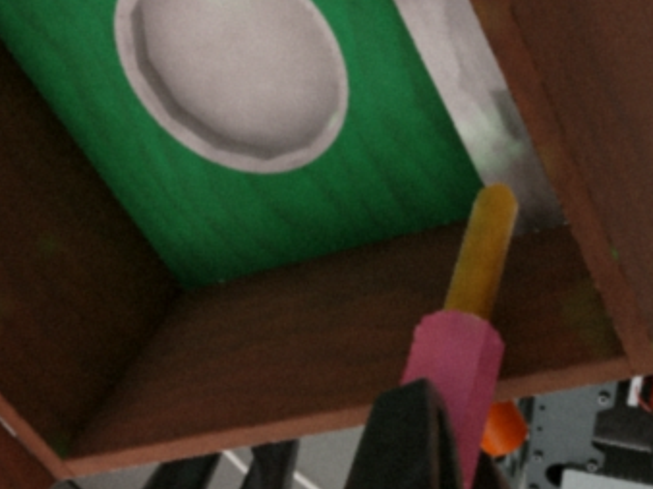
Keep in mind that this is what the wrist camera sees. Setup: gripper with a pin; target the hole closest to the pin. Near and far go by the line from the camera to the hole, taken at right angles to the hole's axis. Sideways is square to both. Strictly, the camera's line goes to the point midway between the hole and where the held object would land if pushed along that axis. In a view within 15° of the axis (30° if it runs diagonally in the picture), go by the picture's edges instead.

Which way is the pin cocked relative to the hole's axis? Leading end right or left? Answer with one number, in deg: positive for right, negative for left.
-5

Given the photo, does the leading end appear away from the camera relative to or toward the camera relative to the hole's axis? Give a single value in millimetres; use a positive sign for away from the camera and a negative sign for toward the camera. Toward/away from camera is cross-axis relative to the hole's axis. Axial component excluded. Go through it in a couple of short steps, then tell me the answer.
Leading end at (500,190), hole at (528,109)
Gap along the axis ≈ 7.8 mm
Pushed straight in, it lands at (511,162)
Its miss has a component of 56.2 px away from the camera
Scale that way ≈ 5.87 px/mm
Offset = 56.2 / 5.87 = 9.6 mm
So: +9.6

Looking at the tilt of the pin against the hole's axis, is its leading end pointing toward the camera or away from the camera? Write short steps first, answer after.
If it were straight, the pin would be seen about 34° from end-on
It's seen about 42° from end-on
Its tail end leans 42 - 34 = 8° away from the camera, so its leading end points toward the camera
So: Toward
